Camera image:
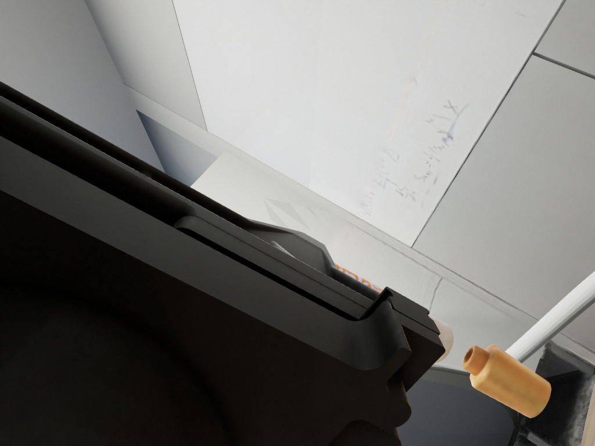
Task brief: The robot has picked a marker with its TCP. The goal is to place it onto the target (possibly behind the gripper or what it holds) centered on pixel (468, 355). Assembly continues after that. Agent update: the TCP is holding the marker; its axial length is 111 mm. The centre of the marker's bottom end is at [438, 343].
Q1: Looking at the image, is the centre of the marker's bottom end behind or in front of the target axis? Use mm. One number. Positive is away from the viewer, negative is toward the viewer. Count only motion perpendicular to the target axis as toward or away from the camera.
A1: 5

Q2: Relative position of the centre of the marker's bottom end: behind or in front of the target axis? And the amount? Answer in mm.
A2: 5 mm behind

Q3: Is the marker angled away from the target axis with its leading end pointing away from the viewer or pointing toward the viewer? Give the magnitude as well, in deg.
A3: 28.6° away

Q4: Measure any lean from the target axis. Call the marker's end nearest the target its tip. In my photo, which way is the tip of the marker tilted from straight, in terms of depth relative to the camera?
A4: Away from the camera

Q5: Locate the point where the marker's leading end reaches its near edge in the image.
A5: [451, 350]

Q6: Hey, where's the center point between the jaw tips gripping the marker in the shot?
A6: [296, 260]

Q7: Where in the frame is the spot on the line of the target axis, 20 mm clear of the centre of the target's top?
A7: [423, 327]

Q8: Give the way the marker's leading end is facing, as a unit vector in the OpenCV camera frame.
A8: [0.85, 0.47, 0.23]

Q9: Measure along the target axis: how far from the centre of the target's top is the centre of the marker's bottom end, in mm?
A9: 11 mm

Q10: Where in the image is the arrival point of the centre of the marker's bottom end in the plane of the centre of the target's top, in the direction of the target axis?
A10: [463, 358]
